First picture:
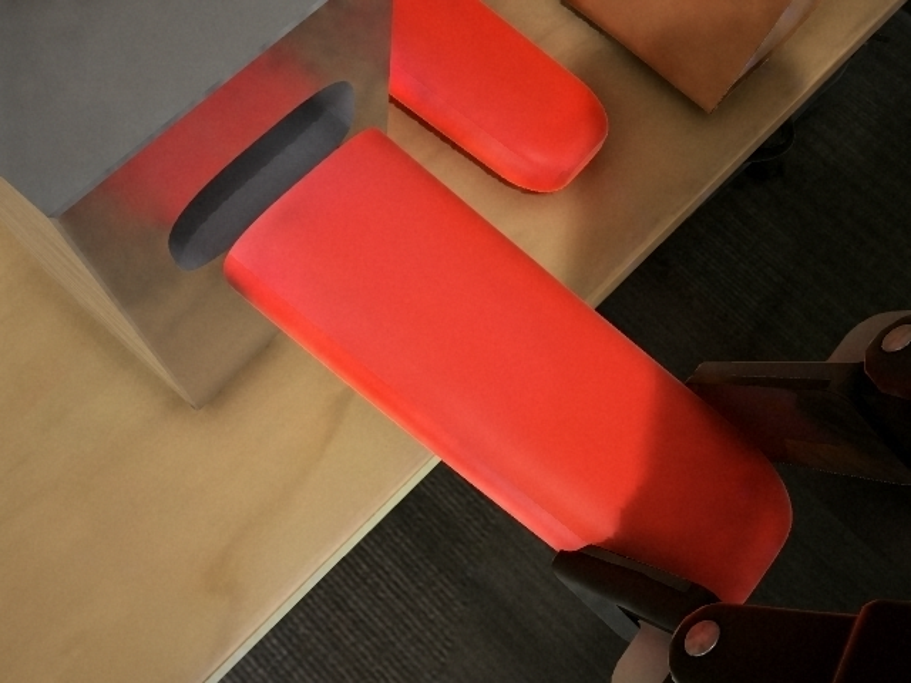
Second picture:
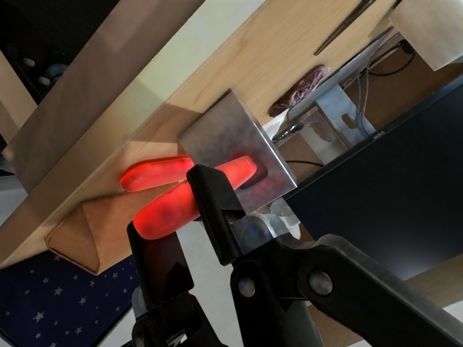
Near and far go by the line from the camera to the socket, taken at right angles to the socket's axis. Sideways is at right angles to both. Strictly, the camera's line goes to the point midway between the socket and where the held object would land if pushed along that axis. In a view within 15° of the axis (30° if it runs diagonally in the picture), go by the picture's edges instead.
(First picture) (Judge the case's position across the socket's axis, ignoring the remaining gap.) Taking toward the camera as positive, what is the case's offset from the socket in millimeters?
-8.1 mm
